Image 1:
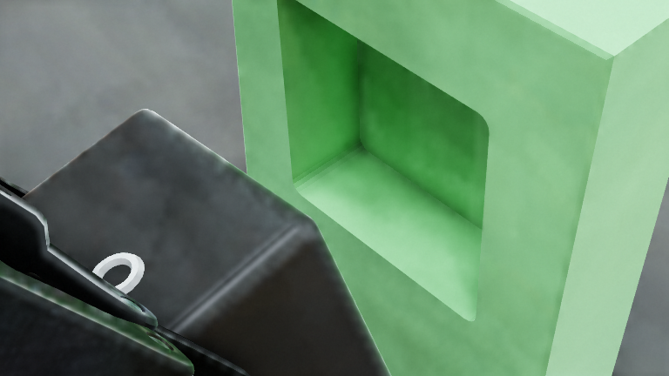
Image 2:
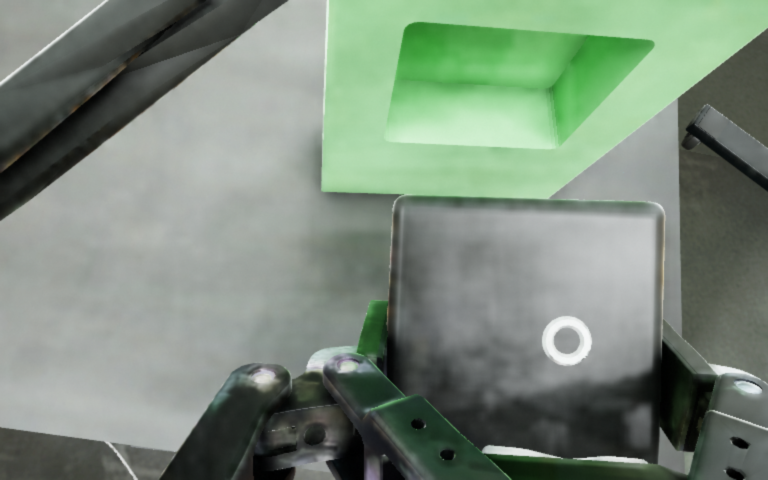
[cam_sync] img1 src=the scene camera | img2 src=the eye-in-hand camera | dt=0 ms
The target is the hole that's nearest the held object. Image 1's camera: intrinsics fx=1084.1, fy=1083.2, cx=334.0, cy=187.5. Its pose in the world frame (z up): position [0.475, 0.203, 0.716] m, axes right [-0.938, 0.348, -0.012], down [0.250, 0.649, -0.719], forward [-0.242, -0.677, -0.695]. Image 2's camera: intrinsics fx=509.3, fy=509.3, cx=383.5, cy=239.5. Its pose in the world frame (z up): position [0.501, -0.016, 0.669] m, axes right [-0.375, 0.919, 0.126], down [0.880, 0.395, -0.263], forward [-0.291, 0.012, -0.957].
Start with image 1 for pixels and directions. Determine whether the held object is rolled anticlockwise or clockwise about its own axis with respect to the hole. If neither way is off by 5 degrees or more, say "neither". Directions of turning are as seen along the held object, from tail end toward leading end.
Anticlockwise
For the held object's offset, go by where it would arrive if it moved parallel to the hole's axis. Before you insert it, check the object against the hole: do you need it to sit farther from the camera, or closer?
Closer
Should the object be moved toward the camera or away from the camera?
toward the camera
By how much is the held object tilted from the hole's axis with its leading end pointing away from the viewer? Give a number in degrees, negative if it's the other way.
-11
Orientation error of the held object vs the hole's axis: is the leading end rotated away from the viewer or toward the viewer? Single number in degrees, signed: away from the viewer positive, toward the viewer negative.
-11
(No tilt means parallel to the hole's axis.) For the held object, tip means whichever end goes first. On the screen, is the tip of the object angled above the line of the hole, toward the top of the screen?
Yes
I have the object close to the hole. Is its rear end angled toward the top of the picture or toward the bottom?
Bottom
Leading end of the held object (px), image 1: (277, 253)
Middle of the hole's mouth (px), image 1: (376, 160)
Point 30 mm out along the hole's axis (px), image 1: (294, 214)
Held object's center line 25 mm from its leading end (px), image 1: (202, 317)
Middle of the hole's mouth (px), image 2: (498, 99)
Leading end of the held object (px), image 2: (510, 210)
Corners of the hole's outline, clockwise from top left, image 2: (407, 20), (669, 41), (555, 149), (376, 141)
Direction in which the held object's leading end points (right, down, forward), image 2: [0.04, -1.00, 0.05]
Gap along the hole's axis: 39 mm
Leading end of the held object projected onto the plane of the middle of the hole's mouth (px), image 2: (502, 107)
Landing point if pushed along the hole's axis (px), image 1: (385, 180)
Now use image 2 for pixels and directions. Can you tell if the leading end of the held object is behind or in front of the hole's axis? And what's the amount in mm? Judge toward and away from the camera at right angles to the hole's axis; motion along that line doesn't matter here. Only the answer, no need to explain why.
Behind, 6 mm
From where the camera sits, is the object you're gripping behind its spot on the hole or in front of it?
Behind
